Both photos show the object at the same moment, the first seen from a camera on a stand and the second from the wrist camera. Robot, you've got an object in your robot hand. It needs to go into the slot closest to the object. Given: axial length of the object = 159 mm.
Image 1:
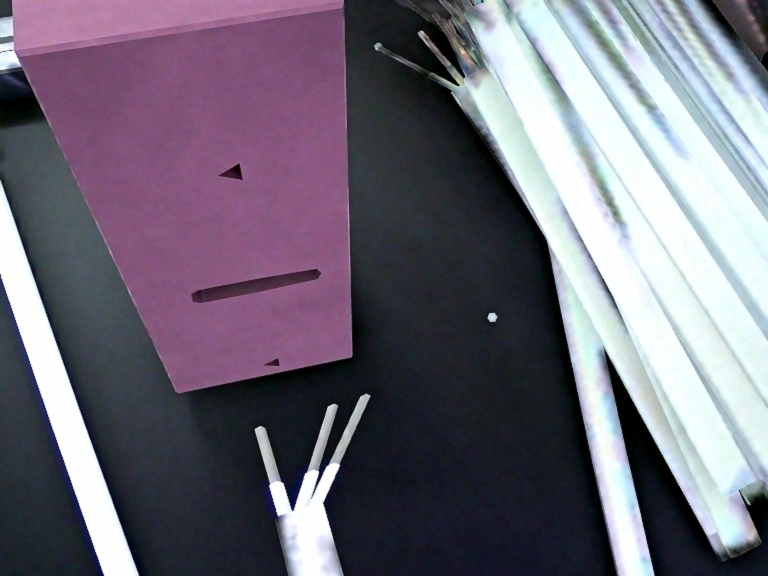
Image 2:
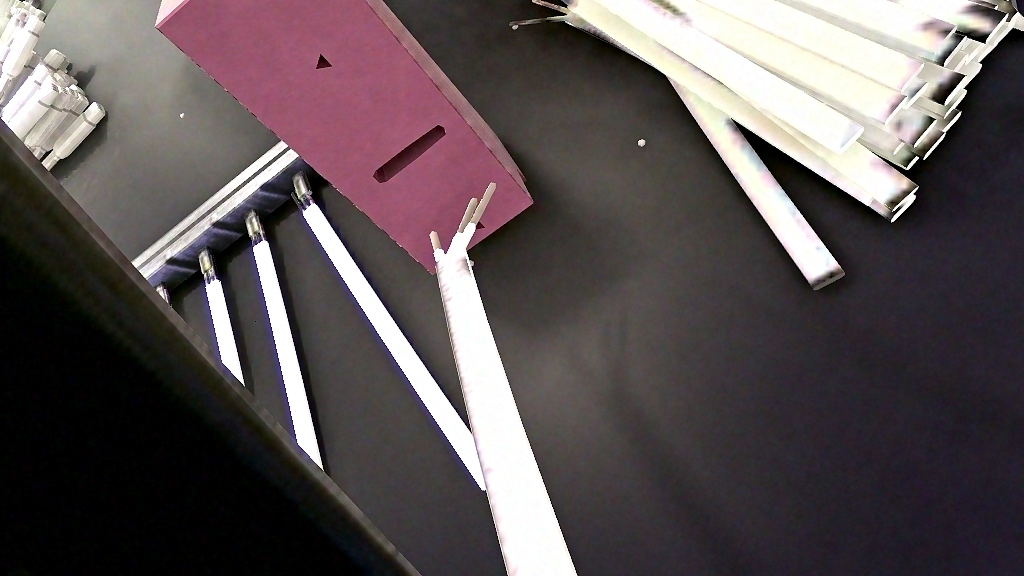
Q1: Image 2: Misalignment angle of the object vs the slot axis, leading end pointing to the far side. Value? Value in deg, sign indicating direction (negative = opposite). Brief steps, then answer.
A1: If it were straight, the object would be seen about 37° from end-on
It's seen about 22° from end-on
Its tail end leans 37 - 22 = 15° to the near side, so its leading end points to the far side
Answer: 15

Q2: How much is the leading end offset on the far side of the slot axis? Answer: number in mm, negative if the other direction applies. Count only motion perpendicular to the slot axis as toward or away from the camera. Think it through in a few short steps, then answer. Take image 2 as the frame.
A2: Image 2: leading end at [463, 210], slot at [409, 154]
Image 1: leading end at [313, 413], slot at [257, 285]
Let g be the gap along the axis, d the offset away from image 2's camera, and s the offset to the right in image 2
s ≈ 8.9 mm
In image 2 it looks 18.4 mm out along the axis: 0.52 g + 0.86 d - 0.04 s = 18.4
In image 1 it looks 26.2 mm out along the axis: 0.86 g + 0.48 d + 0.18 s = 26.2
Solving: g = 24.8 mm, d = 6.8 mm
Answer: 6.8

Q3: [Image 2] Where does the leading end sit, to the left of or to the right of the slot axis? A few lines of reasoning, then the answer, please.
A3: Leading end at [463, 210], slot at [409, 154]
Gap along the axis ≈ 24.7 mm
Pushed straight in, it lands at [445, 163]
Its miss has a component of 30.1 px right
Scale that way ≈ 3.38 px/mm
Offset = 30.1 / 3.38 = 8.9 mm
Answer: Right
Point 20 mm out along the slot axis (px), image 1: [274, 376]
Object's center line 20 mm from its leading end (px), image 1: [343, 501]
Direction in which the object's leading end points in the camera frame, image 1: [-0.32, -0.69, 0.65]
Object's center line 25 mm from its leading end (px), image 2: [478, 246]
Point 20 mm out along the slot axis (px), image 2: [421, 191]
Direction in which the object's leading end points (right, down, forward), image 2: [-0.21, -0.45, 0.87]
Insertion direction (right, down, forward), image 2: [-0.27, -0.64, 0.72]
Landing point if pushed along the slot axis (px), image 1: [290, 303]

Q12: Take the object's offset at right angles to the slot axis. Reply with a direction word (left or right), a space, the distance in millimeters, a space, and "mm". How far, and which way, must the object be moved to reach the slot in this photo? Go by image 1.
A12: left 5.7 mm
